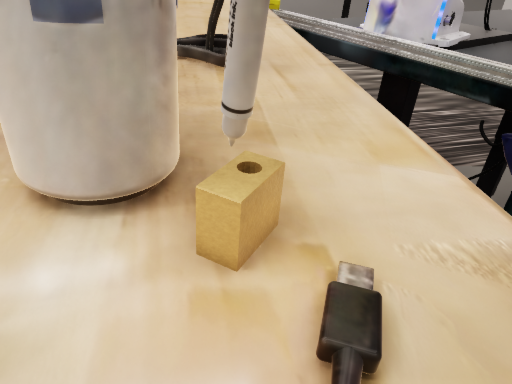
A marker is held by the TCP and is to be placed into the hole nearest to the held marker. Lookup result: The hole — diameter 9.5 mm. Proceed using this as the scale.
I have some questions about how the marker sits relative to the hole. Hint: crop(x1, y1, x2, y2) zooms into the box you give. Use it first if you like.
crop(180, 50, 330, 200)
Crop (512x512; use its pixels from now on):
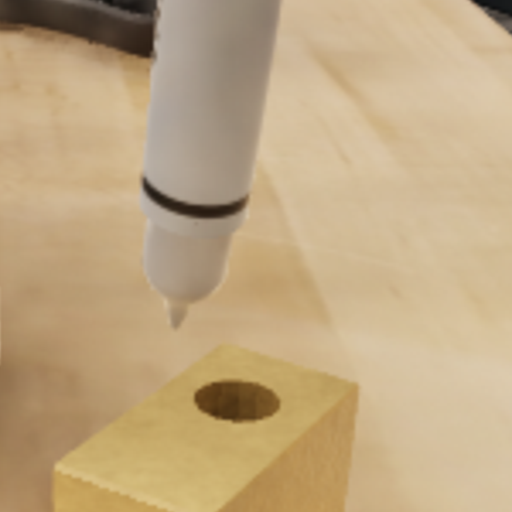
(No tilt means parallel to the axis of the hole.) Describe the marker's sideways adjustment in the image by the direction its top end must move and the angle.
Left, 5.0°
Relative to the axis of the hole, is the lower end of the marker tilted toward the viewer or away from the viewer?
Away
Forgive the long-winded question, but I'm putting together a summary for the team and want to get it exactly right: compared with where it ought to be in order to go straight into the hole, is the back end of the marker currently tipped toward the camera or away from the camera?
Toward
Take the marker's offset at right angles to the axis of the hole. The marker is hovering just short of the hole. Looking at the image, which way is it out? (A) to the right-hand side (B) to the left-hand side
B
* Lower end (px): (175, 327)
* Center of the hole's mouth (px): (237, 400)
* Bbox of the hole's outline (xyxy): [193, 380, 280, 422]
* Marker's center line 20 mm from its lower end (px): (199, 160)
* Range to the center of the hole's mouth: 14.6 cm
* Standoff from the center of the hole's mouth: 8.0 mm
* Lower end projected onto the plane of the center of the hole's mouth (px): (172, 395)
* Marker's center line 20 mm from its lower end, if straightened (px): (183, 138)
